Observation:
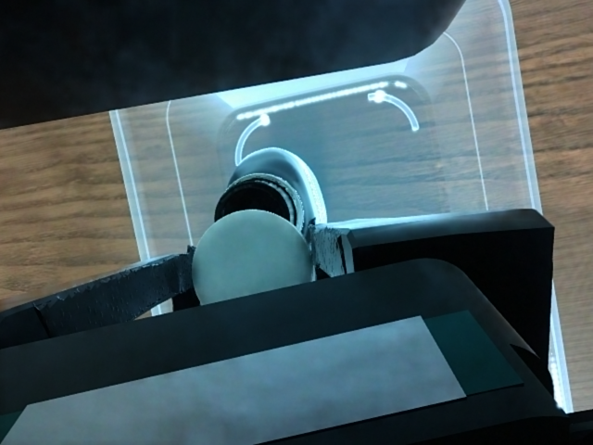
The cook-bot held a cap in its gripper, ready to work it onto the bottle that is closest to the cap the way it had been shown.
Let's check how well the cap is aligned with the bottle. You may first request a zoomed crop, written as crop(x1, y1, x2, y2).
crop(130, 150, 360, 380)
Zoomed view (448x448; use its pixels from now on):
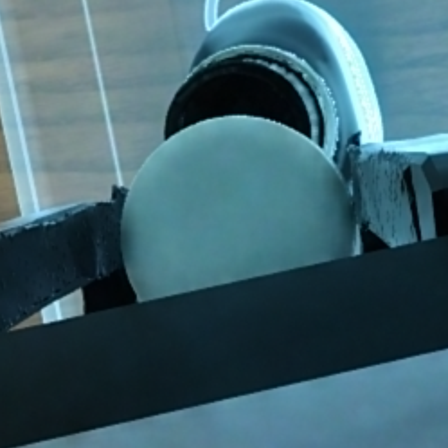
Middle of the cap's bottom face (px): [250, 228]
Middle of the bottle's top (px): [236, 135]
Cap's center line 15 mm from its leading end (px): [236, 233]
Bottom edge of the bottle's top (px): [237, 211]
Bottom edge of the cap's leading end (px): [249, 336]
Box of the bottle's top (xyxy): [163, 59, 311, 210]
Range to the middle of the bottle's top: 13.6 cm
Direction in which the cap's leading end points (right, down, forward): [0.03, 0.06, 1.00]
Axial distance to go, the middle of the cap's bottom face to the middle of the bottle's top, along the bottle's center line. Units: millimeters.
Hard to tell when looking along the axis: roughly 13 to 27 mm. A look from the side would help.
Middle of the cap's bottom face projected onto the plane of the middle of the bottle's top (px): [273, 205]
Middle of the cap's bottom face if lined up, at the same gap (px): [206, 147]
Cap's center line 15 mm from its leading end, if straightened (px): [225, 251]
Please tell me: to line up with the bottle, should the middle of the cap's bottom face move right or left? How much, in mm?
Left, 6.0 mm
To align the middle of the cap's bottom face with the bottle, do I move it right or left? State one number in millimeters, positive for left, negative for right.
6.0
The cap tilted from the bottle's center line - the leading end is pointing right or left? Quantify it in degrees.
Left, 5°
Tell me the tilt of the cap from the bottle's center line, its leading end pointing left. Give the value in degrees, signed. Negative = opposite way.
5
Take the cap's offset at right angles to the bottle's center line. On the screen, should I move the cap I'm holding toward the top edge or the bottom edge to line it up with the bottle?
top
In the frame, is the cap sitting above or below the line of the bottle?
Below
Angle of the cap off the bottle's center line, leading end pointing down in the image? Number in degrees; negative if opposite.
9
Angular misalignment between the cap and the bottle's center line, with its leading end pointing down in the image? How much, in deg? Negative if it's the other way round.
9
